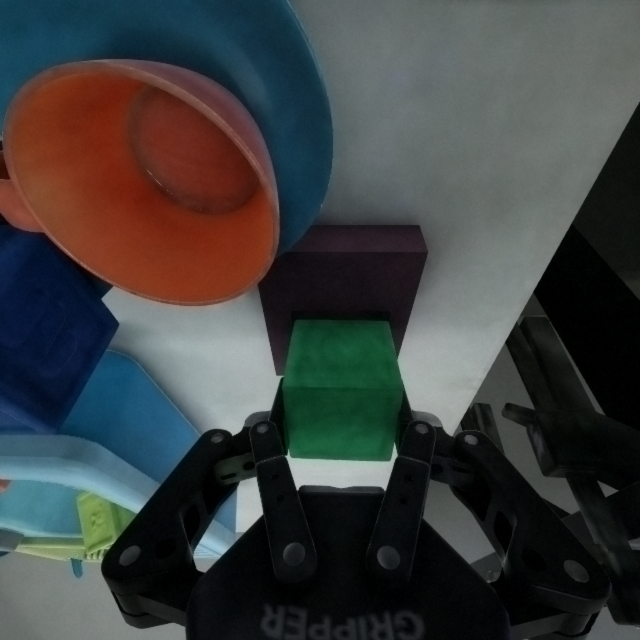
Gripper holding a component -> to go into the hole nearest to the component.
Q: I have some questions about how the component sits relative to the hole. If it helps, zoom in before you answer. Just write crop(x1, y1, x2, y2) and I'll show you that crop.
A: crop(230, 240, 460, 470)
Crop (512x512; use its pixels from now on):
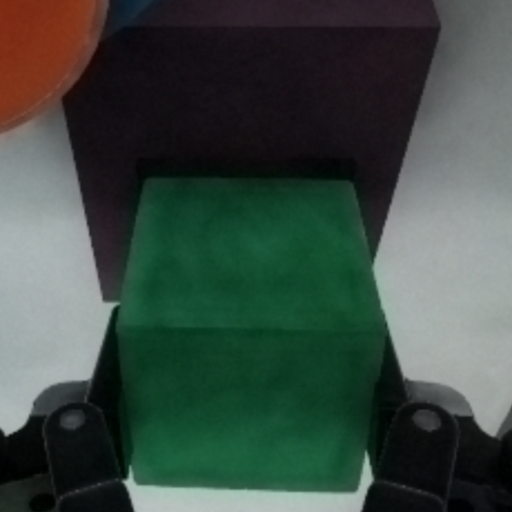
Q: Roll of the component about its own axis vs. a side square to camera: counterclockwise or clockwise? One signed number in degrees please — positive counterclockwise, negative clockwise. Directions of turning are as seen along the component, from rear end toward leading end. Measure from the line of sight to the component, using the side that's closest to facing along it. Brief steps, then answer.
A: Across its leading end, its midline runs from (149, 255) to (343, 259)
Square to the camera, that would run from (149, 256) to (343, 258)
So it's rolled about 1° clockwise
Answer: -1
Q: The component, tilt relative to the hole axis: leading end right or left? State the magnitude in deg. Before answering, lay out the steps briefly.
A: Leading end at (245, 257)
50 mm back along its center line: (245, 404)
If it were straight, that would be at (250, 434)
The difference has a component of 3.6 px left
At about 4.46 px/mm, that's 3.6 / 4.46 = 0.8 mm
Its rear end leans asin(0.8 / 50) = 1° that way, so its leading end points right
Answer: 1° right
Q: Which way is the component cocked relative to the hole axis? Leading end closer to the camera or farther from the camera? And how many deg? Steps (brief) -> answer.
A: If it were straight, the component would be seen about 54° from end-on
It's seen about 40° from end-on
Its rear end leans 54 - 40 = 14° closer to the camera, so its leading end points farther from the camera
Answer: 14° farther
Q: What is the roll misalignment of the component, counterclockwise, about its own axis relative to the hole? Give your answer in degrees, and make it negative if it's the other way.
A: 1
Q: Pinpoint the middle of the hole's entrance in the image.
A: (242, 227)
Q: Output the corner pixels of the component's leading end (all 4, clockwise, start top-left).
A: (143, 173), (353, 177), (334, 330), (154, 325)
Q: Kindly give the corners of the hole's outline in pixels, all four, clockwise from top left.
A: (134, 156), (358, 158), (330, 285), (148, 282)
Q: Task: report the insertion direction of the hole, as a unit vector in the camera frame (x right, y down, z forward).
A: [0.02, -0.74, 0.67]
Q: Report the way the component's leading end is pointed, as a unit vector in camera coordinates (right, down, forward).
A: [0.05, -0.55, 0.83]
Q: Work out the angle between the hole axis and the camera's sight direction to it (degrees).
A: 52
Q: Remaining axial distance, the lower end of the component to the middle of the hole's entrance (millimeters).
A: 10.2 mm
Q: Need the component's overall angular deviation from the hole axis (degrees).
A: 15
